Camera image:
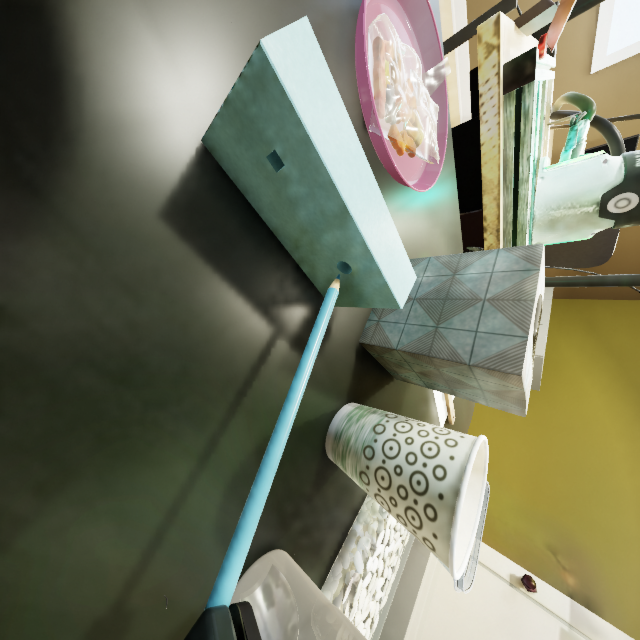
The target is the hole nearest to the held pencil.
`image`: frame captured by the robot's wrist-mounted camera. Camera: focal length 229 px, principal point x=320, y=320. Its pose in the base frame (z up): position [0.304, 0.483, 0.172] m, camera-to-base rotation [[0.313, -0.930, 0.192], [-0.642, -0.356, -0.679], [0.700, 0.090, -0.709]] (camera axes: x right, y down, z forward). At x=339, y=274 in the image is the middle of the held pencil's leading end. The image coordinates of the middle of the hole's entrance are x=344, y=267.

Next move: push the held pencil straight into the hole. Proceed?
No. Tilt the held pencil's rear end 10 degrees to the left and 8 degrees away from the viewer, pivoting on its leading end. Then push it straight in.
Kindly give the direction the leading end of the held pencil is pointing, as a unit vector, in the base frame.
[0.95, -0.25, -0.21]
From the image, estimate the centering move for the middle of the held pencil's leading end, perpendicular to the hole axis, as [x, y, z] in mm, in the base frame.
[0.0, 0.0, 0.4]
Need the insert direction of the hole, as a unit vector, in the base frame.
[0.95, -0.30, 0.00]
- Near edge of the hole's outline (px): x=347, y=263
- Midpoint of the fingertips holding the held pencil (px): x=205, y=636
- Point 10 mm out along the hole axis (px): x=337, y=278
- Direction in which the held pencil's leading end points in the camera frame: [0.30, -0.81, 0.50]
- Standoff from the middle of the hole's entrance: 6 mm
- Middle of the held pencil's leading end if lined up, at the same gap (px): x=339, y=274
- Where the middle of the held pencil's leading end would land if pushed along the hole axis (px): x=343, y=267
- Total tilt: 13 degrees
